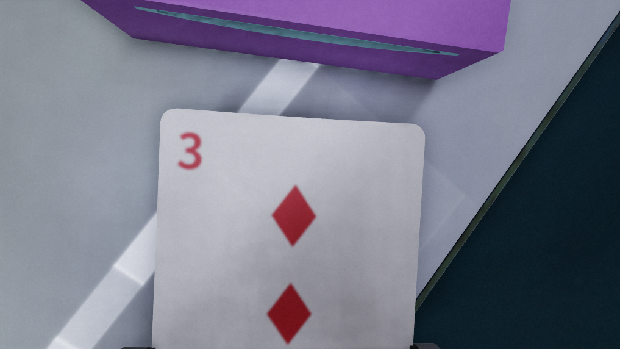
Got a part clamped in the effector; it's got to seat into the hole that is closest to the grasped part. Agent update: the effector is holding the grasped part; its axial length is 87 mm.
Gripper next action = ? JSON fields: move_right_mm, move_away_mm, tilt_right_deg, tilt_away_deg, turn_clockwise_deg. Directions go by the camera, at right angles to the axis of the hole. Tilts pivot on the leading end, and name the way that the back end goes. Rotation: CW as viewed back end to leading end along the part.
{"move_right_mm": -0.5, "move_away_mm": -0.4, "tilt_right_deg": -3, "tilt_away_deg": 3, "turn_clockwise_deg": 0}
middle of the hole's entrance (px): (304, 35)
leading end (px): (298, 116)
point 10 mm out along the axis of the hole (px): (299, 83)

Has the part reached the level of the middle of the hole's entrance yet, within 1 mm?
no
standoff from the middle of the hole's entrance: 0.0171 m
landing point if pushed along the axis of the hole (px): (306, 36)
